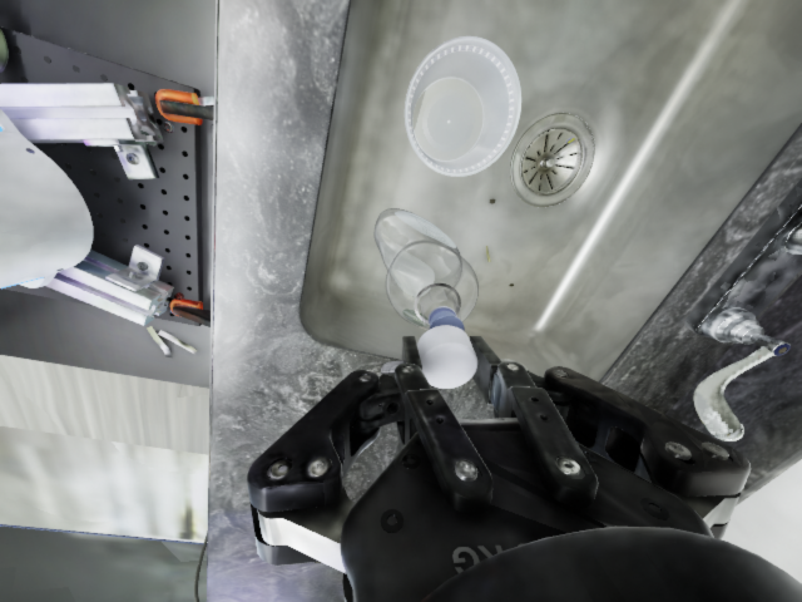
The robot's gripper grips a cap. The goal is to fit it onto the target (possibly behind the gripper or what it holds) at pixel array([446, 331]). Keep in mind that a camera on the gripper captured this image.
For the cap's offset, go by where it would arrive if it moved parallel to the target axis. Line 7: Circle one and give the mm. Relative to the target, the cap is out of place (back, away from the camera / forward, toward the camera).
Back, away from the camera, 9.1 mm
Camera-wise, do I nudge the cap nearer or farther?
nearer
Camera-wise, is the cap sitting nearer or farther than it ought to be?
farther
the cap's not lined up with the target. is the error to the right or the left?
to the left
